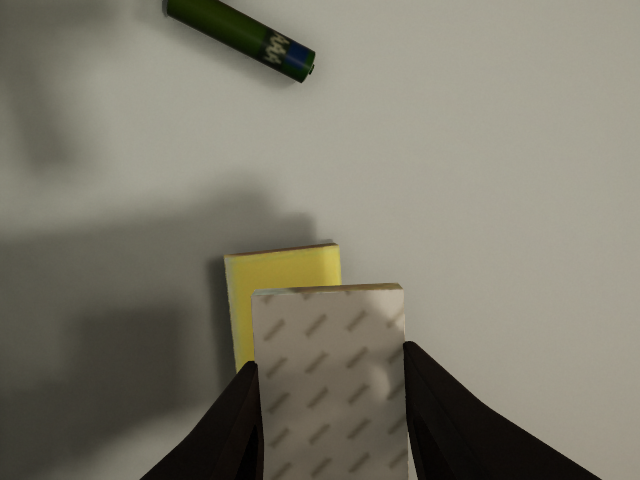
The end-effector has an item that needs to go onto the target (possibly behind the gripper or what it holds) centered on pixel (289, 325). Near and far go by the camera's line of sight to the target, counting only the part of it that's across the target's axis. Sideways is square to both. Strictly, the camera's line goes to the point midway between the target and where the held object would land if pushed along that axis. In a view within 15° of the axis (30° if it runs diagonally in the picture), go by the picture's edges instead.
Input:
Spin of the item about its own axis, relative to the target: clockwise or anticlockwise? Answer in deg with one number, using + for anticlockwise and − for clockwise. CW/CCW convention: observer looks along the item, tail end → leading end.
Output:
-2

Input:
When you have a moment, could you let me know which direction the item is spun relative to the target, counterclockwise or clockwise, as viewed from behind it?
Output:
Clockwise

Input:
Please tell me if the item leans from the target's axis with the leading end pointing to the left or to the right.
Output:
Right

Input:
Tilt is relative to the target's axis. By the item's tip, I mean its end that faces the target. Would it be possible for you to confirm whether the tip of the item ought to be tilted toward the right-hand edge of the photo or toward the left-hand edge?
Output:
It ought to be tilted toward the left-hand edge.

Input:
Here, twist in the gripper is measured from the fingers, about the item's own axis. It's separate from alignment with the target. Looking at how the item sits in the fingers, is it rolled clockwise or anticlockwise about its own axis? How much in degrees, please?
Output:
Clockwise, 1 degree

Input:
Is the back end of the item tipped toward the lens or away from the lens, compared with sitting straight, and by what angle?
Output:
Toward the lens, 9°

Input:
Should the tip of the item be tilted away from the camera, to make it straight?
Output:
No

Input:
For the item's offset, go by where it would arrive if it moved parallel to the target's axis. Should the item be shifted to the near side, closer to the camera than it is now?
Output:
Yes

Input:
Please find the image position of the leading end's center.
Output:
(330,380)

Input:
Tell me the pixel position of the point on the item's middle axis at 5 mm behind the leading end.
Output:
(331,389)

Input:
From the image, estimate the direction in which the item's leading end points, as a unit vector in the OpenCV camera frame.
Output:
[0.00, -0.10, 0.99]

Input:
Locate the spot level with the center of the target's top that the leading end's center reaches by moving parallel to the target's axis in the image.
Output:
(301,331)
